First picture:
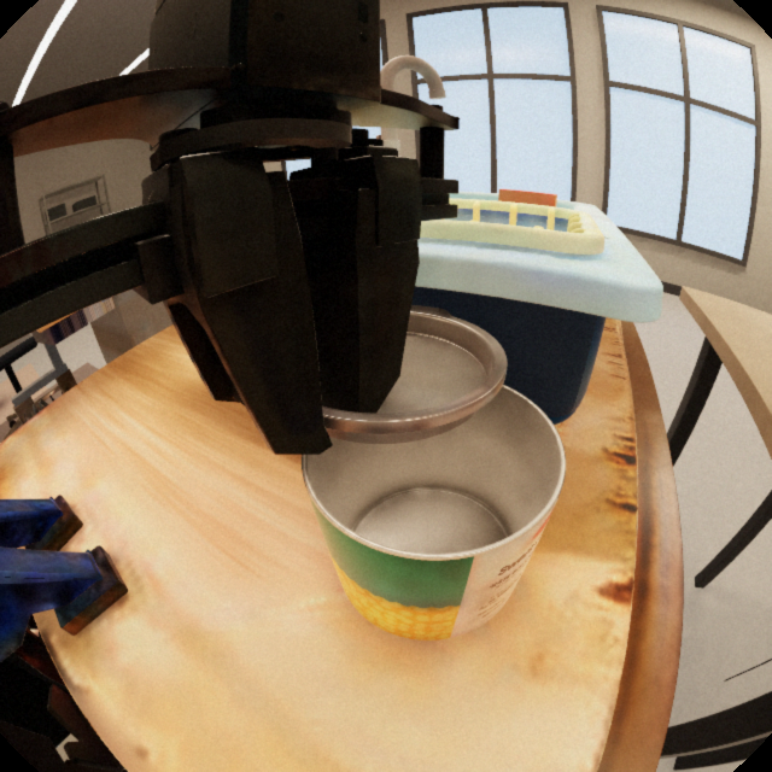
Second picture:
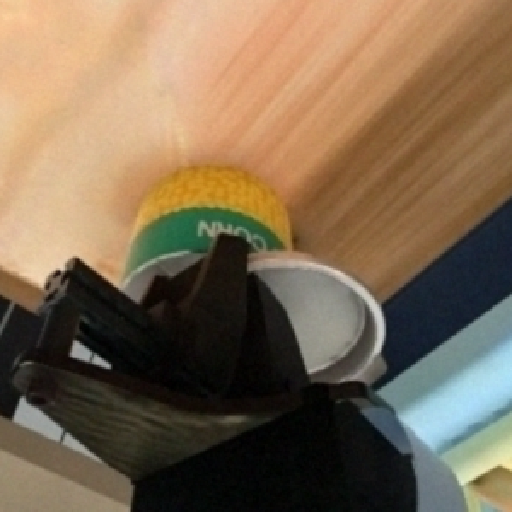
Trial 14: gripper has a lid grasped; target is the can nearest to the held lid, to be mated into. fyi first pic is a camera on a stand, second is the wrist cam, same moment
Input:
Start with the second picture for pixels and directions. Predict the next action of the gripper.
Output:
Swing the lid's tail end 3 deg toward the camera, pivoting on its leading end. Move the lid 23 mm left and 8 mm away from the camera. Then guide it straight in.
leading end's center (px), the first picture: [385, 377]
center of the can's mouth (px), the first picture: [434, 439]
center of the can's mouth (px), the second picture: [203, 324]
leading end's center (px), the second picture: [276, 317]
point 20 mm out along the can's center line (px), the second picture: [199, 372]
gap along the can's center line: 3 mm
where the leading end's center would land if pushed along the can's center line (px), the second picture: [276, 309]
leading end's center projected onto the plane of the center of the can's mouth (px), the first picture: [386, 388]
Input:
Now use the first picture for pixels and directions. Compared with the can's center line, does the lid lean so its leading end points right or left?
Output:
left
